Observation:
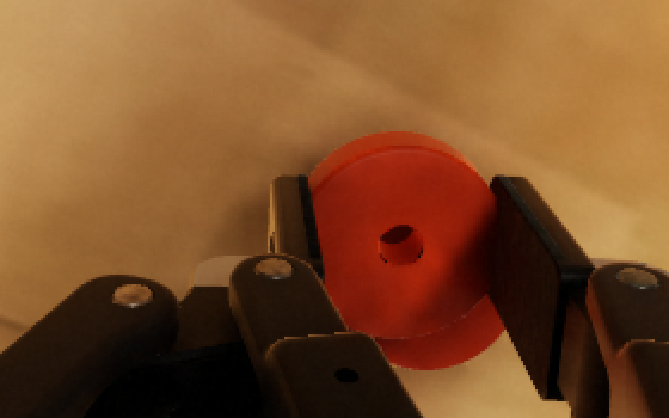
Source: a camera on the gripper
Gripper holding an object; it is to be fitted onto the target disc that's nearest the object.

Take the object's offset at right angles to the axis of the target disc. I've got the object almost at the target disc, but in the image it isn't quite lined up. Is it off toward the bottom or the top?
top

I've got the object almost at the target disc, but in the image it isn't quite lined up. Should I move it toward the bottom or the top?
bottom

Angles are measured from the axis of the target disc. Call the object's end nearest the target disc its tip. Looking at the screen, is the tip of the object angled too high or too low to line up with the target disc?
Too high

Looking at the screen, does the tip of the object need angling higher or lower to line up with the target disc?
Lower

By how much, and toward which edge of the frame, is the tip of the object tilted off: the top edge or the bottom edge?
7° toward the top edge

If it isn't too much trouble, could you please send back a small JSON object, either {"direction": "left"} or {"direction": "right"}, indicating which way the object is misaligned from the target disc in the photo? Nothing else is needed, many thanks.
{"direction": "left"}

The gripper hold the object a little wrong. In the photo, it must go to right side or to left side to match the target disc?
Right side

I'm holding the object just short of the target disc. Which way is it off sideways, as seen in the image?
Left.

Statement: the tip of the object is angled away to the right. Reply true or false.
true

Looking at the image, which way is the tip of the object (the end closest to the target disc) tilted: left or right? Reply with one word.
right
